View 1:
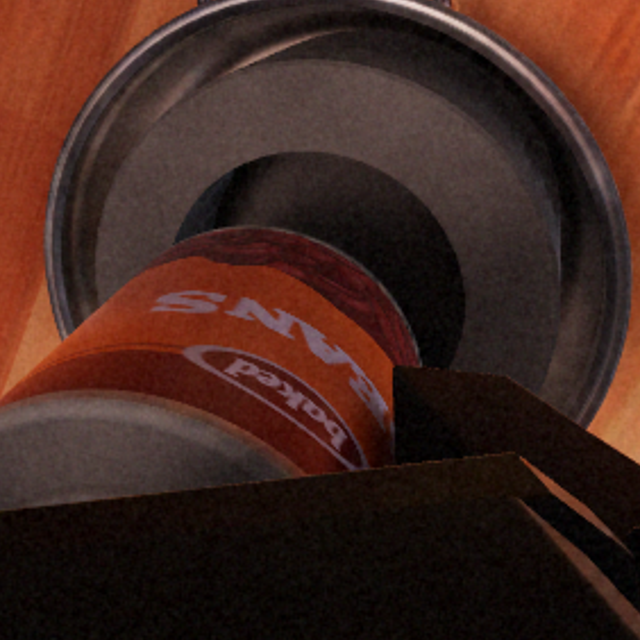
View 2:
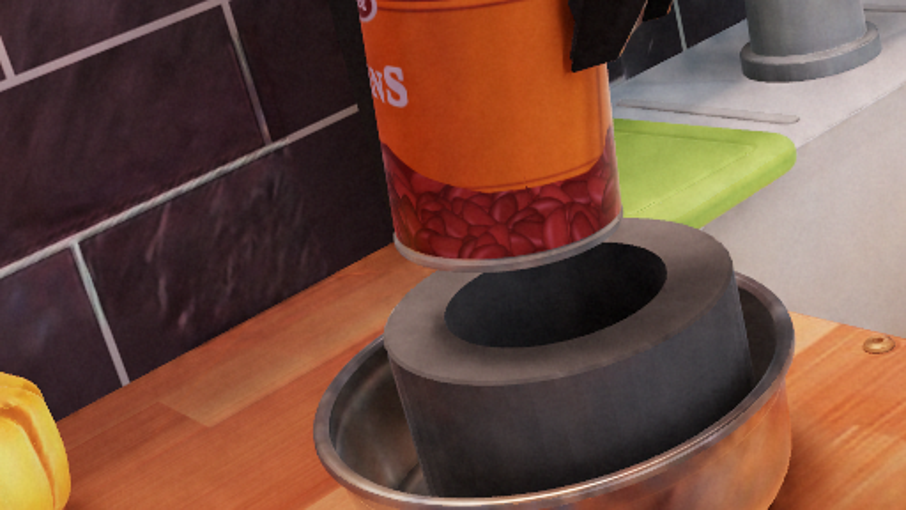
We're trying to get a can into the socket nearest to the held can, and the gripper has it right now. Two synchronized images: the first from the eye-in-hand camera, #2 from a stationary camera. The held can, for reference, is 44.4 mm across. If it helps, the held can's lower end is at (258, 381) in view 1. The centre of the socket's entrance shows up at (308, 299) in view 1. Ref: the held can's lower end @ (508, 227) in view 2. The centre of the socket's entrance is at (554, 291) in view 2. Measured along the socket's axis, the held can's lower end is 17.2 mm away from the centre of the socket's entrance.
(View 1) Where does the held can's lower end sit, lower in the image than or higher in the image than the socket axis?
lower
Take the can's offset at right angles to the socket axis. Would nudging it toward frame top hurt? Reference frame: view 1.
No
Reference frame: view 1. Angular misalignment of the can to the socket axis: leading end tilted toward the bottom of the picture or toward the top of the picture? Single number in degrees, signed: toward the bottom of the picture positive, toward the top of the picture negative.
4
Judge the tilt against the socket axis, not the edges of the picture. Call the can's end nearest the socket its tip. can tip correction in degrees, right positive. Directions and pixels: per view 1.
5
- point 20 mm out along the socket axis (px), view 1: (274, 350)
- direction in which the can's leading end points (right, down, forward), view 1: [0.25, -0.27, 0.93]
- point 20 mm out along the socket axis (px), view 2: (531, 200)
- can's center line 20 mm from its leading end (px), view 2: (495, 129)
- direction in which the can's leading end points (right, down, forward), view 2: [0.14, 0.92, 0.37]
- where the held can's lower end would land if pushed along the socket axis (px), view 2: (528, 306)
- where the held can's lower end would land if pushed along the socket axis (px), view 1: (289, 335)
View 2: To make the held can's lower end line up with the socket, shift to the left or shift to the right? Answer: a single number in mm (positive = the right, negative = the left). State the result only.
5.6
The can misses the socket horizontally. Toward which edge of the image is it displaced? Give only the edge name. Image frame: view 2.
left
